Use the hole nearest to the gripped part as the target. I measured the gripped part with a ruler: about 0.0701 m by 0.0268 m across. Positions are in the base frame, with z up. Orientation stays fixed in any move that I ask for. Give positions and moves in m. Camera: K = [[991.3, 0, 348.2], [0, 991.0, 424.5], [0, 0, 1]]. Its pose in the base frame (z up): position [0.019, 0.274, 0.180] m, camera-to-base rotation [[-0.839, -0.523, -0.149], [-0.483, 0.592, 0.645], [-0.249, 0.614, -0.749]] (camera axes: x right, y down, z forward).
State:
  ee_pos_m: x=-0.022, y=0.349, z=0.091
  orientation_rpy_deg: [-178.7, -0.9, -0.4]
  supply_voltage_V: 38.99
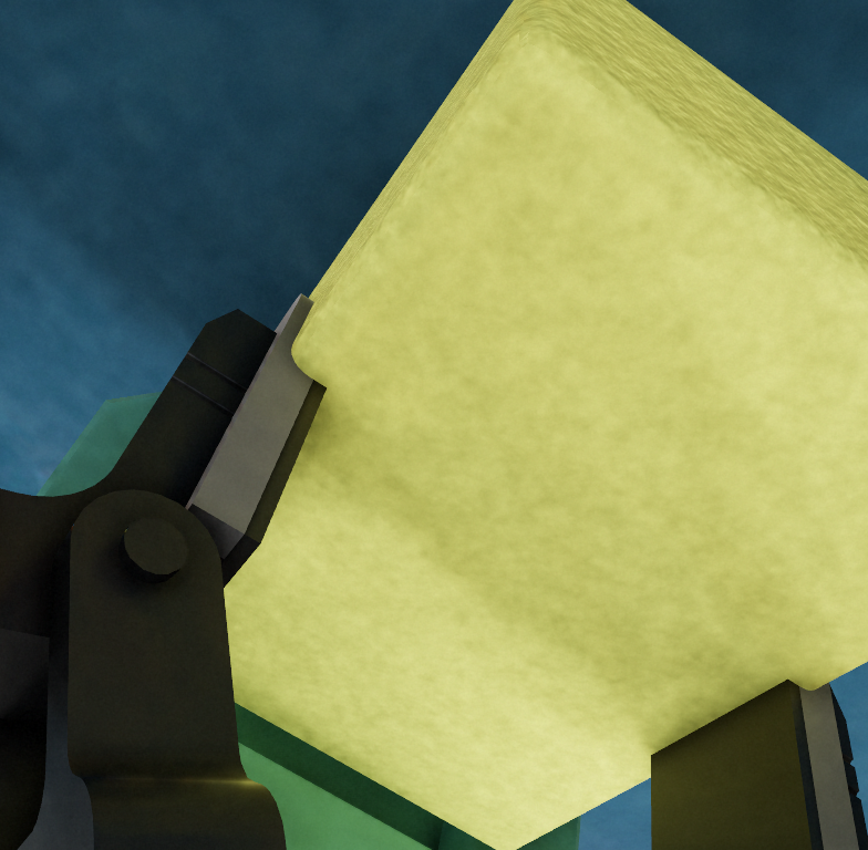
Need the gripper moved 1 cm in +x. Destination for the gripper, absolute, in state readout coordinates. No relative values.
x=-0.012, y=0.349, z=0.091

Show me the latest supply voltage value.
38.99 V

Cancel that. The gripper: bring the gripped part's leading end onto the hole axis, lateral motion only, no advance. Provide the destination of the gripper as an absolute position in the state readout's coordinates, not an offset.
x=-0.020, y=0.349, z=0.093
